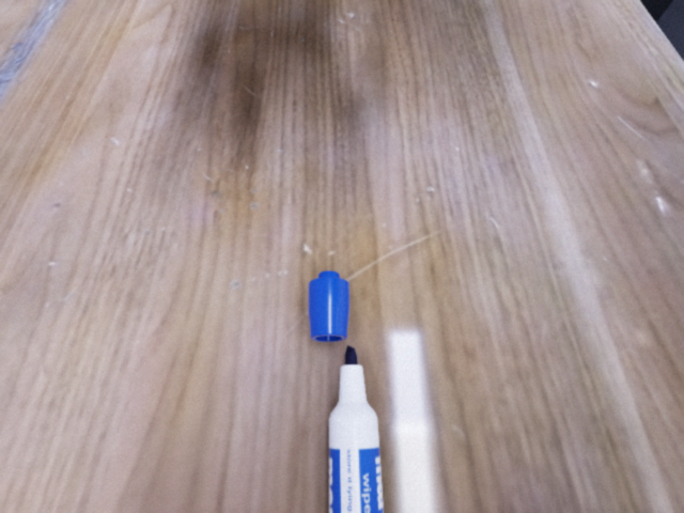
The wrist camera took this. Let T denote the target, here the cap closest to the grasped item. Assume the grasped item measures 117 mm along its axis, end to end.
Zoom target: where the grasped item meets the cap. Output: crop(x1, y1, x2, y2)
crop(280, 310, 410, 440)
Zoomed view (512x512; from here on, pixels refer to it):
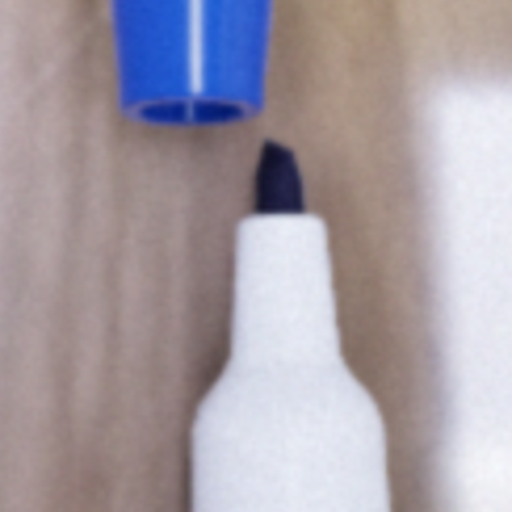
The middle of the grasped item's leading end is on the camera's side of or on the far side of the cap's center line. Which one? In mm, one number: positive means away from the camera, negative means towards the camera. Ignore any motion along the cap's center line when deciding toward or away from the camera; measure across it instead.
2
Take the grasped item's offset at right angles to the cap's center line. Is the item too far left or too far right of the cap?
right
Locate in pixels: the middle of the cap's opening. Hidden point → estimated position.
[191, 112]
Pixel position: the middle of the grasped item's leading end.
[272, 135]
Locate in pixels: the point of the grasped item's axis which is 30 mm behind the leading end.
[282, 459]
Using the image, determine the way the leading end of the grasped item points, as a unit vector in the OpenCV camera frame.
[-0.02, -0.89, 0.45]
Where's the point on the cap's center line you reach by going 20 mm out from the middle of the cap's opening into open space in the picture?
[191, 321]
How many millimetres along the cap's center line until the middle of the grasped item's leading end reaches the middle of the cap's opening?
2 mm
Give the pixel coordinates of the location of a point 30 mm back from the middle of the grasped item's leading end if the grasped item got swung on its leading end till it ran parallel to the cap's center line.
[280, 459]
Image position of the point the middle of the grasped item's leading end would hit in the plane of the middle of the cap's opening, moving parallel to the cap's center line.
[272, 115]
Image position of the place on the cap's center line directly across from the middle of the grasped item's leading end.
[191, 132]
